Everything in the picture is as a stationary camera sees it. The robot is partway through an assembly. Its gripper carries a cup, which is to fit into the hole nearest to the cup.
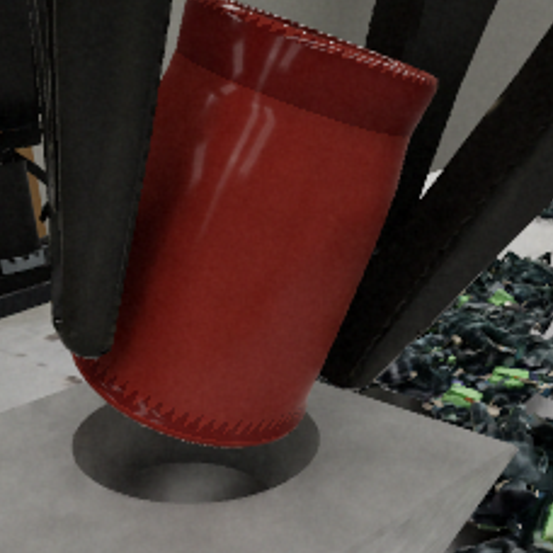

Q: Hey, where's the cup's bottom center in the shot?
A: (189, 366)

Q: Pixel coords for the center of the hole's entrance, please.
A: (188, 431)

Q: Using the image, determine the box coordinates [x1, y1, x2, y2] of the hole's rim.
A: [71, 382, 318, 503]

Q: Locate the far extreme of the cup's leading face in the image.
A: (196, 313)

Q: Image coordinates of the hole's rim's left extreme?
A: (74, 434)

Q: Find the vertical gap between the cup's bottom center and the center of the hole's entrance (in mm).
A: 11 mm

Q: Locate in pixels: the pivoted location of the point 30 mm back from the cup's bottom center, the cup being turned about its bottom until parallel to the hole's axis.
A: (203, 57)

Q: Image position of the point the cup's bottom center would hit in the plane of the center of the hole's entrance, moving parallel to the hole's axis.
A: (186, 429)

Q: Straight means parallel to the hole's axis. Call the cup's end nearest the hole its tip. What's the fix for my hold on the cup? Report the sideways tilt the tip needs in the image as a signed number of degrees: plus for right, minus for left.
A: 18.6°

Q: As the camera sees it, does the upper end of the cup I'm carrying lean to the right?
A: Yes

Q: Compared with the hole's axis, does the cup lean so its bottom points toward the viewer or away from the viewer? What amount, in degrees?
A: Away, 8.0°

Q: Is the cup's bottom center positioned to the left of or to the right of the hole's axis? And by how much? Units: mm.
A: 0 mm
